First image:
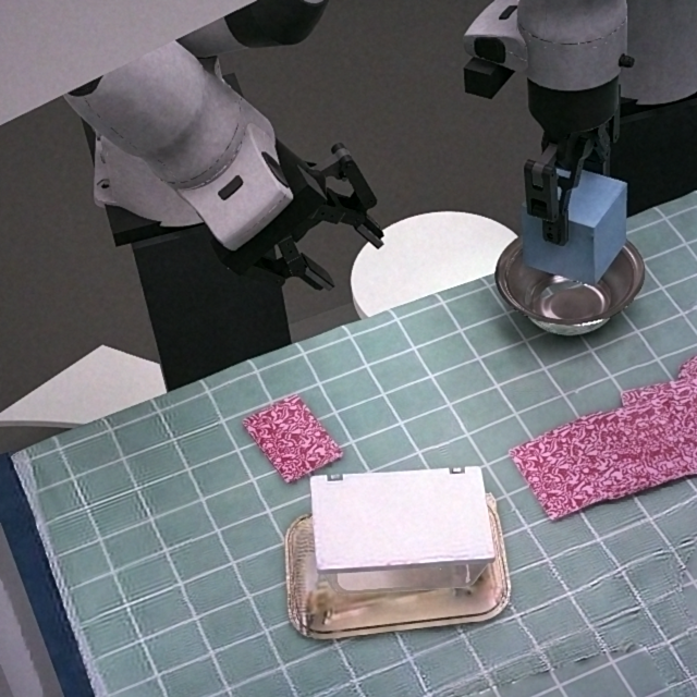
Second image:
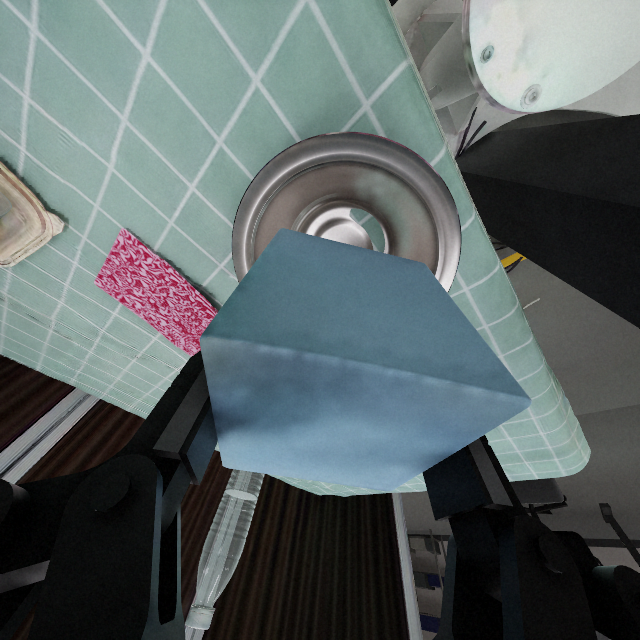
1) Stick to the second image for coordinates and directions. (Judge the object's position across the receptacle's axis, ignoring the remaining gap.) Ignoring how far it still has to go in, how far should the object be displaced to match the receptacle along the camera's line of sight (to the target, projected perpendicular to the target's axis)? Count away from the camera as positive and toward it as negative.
-6 mm
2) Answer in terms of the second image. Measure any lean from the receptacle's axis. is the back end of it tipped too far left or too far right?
right
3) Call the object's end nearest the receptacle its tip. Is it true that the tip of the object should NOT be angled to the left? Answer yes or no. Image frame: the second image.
yes
